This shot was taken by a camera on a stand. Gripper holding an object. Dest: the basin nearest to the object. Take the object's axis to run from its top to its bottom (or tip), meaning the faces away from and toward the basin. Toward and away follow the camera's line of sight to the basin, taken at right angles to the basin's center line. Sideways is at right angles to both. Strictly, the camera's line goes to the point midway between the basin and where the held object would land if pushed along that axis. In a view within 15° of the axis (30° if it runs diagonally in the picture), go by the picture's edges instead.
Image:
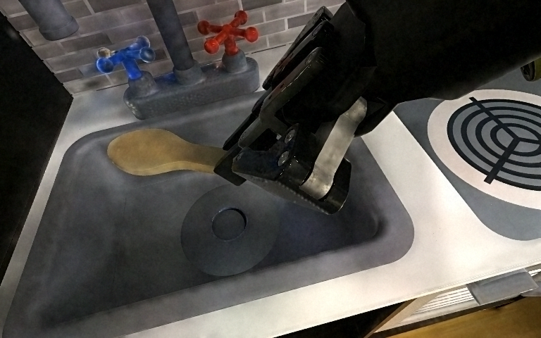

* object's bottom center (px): [211, 167]
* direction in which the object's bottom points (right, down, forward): [0.00, 0.61, 0.79]
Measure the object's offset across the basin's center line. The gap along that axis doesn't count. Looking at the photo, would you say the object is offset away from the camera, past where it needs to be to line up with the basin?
No
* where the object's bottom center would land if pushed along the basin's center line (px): [217, 179]
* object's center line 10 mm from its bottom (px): [209, 158]
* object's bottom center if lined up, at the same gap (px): [198, 168]
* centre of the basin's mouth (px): [204, 179]
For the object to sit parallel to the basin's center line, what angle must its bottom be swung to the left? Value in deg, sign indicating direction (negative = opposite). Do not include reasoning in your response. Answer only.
-7
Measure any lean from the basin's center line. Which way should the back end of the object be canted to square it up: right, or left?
It should be canted left.
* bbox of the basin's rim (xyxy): [22, 86, 395, 335]
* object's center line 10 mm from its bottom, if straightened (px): [207, 158]
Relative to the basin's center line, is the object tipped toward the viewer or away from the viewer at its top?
toward
